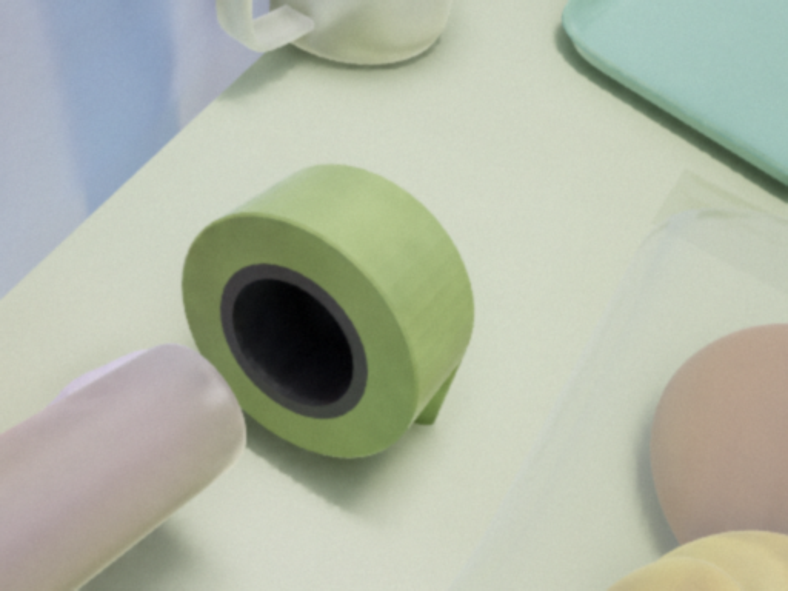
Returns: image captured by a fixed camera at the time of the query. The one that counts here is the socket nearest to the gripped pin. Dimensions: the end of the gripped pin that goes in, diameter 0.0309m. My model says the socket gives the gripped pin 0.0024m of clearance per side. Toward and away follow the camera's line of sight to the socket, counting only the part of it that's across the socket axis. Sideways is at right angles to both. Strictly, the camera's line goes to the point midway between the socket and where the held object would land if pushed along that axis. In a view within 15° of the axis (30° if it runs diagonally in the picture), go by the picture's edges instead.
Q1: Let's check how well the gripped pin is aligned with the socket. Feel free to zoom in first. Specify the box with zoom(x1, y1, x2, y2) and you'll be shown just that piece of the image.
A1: zoom(10, 121, 480, 591)
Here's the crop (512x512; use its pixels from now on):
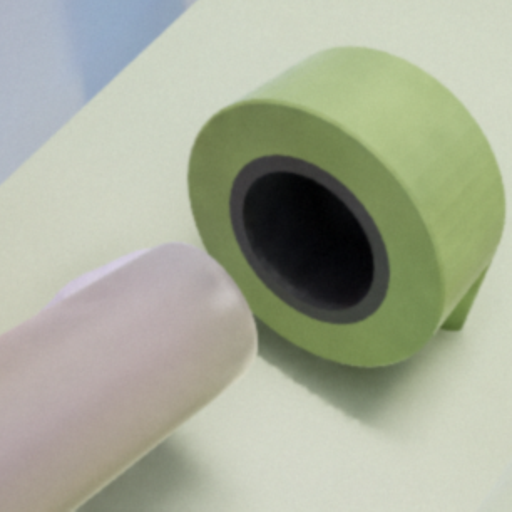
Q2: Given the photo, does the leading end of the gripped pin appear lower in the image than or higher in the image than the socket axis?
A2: higher
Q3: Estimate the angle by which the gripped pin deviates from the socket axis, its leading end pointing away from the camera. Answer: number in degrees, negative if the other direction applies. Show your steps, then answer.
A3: Leading end at [208, 306]
30 mm back along its center line: [75, 396]
If it were straight, that would be at [89, 409]
The difference has a component of 2.4 px farther from the camera
At about 2.44 px/mm, that's 2.4 / 2.44 = 1.0 mm
Its tail end leans asin(1.0 / 30) = 2° that way, so its leading end points closer to the camera
So: -2
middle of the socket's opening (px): [306, 243]
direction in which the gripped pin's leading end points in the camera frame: [0.57, -0.41, 0.71]
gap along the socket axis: 27.8 mm
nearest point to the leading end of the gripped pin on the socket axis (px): [223, 318]
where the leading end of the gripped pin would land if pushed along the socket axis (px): [292, 232]
